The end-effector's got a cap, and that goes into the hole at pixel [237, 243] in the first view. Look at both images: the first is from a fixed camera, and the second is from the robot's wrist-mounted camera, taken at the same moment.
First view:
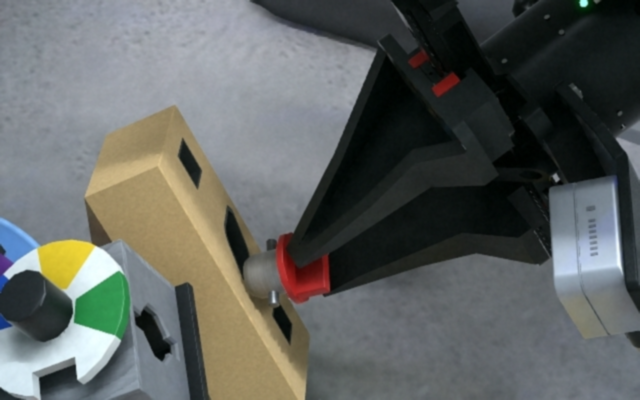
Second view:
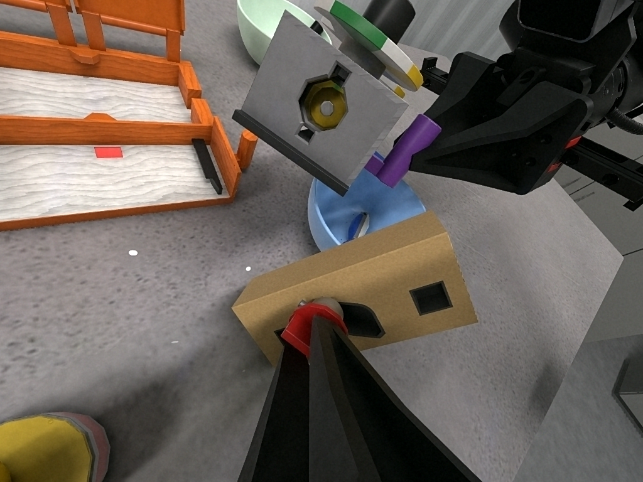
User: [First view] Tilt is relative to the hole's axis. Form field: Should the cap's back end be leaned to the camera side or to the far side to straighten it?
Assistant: The back end should be leaned 5° to the far side.
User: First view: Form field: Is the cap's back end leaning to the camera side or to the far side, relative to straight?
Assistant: The back end leans 5° to the camera side.
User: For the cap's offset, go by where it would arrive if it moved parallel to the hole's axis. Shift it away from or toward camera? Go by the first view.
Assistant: Away
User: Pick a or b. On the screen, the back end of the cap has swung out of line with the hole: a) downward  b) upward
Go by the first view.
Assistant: a
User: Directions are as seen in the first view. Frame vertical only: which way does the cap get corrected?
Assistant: Toward the top
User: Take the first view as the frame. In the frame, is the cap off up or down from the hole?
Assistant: down
